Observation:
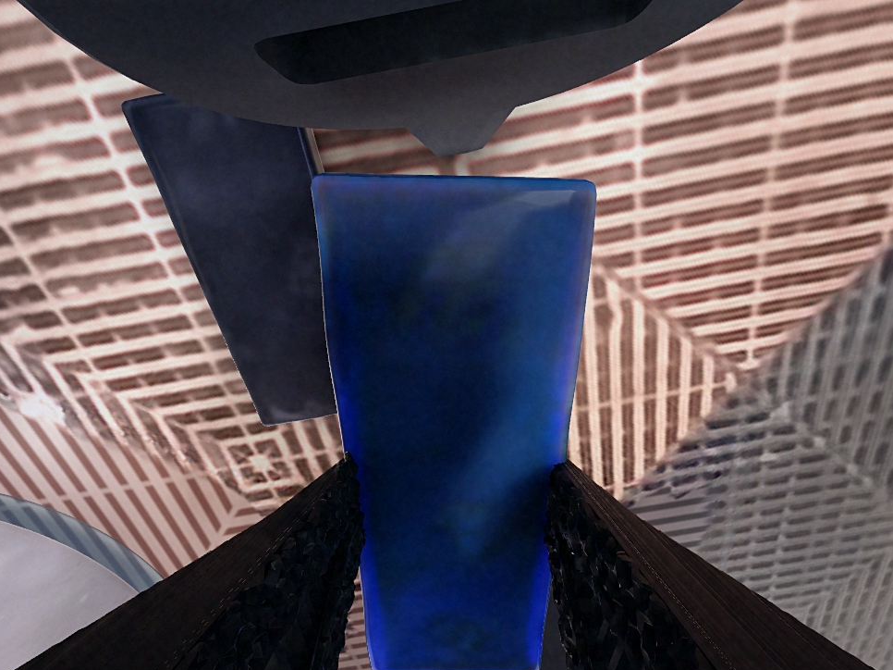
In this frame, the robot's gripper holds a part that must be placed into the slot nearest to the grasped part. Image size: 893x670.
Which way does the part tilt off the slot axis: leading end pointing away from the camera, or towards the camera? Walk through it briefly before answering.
If it were straight, the part would be seen about 84° from end-on
It's seen about 82° from end-on
Its tail end leans 84 - 82 = 2° towards the camera, so its leading end points away from the camera
Answer: away

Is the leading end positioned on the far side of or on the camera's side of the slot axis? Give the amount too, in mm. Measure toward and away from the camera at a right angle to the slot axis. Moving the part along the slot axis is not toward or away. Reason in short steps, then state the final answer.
Leading end at (455, 177), slot at (462, 32)
Gap along the axis ≈ 19.1 mm
Pushed straight in, it lands at (437, 59)
Its miss has a component of 21.4 px away from the camera
Scale that way ≈ 2.78 px/mm
Offset = 21.4 / 2.78 = 7.7 mm
Answer: 7.7 mm to the far side

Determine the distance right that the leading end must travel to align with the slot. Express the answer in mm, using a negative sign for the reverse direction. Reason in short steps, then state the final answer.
Leading end at (455, 177), slot at (462, 32)
Gap along the axis ≈ 19.1 mm
Pushed straight in, it lands at (437, 59)
Its miss has a component of 28.6 px left
Scale that way ≈ 5.96 px/mm
Offset = 28.6 / 5.96 = 4.8 mm
Answer: 4.8

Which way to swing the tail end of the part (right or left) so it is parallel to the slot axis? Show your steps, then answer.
Leading end at (455, 177)
50 mm back along its center line: (454, 403)
If it were straight, that would be at (490, 397)
The difference has a component of 35.4 px left
At about 4.02 px/mm, that's 35.4 / 4.02 = 8.8 mm
Its tail end leans asin(8.8 / 50) = 10° that way, so its leading end points right
Answer: right
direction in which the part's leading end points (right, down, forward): [0.02, -0.94, -0.33]
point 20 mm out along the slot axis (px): (480, 172)
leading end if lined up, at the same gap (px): (480, 167)
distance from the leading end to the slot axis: 9.1 mm
